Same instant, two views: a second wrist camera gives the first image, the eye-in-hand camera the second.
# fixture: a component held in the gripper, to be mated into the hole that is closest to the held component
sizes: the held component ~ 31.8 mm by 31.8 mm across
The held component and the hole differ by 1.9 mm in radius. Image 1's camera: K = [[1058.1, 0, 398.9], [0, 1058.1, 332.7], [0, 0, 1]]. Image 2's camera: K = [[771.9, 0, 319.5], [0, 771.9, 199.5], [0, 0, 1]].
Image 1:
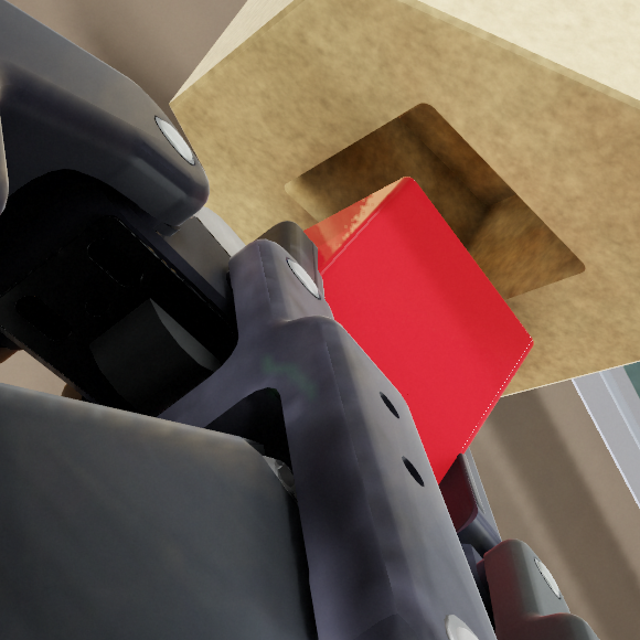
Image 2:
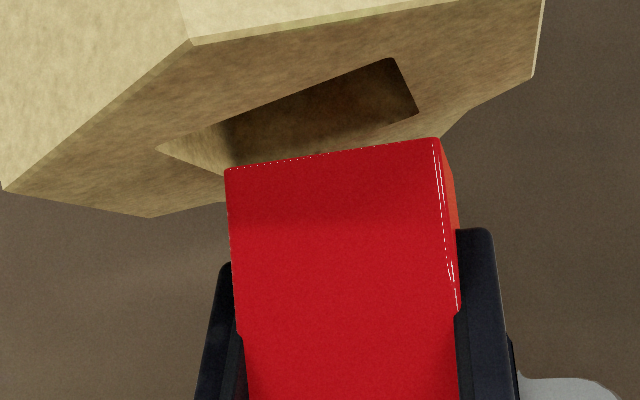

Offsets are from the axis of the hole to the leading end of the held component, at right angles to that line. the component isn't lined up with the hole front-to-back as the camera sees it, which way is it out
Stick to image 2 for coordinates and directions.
back, away from the camera
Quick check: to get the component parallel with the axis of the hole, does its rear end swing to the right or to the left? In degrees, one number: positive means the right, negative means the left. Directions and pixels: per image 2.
12
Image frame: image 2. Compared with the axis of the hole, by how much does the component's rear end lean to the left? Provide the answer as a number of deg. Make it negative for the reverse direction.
12
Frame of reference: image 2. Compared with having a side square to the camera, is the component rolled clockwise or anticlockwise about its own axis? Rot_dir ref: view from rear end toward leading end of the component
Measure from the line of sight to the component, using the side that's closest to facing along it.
Anticlockwise
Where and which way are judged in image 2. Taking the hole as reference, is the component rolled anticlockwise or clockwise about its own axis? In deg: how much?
0 degrees
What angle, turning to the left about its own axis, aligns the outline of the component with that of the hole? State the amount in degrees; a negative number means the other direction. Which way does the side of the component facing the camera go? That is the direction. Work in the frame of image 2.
0
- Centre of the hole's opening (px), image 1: (429, 226)
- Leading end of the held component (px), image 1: (404, 291)
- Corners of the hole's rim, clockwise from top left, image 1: (280, 187), (426, 99), (589, 269), (431, 325)
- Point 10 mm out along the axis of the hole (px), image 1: (405, 274)
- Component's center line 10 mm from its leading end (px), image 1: (372, 330)
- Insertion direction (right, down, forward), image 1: [0.37, -0.76, 0.54]
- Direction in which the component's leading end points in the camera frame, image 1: [0.48, -0.61, 0.63]
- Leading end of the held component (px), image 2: (347, 171)
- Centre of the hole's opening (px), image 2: (301, 128)
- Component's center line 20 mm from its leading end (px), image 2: (361, 295)
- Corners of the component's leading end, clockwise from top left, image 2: (220, 168), (438, 134), (452, 174), (280, 198)
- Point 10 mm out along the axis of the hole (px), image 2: (320, 188)
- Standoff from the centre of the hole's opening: 0.008 m
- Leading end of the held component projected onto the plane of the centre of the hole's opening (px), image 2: (333, 127)
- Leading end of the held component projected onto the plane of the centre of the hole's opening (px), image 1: (422, 255)
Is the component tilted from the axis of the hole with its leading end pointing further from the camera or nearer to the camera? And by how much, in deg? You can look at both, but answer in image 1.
7 degrees further
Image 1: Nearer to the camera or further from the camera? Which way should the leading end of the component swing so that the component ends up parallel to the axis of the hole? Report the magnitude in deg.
7 degrees nearer
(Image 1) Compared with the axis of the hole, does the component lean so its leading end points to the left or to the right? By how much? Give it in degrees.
9 degrees right
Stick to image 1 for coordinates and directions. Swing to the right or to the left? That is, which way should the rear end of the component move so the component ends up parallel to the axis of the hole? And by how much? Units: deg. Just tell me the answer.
9 degrees right
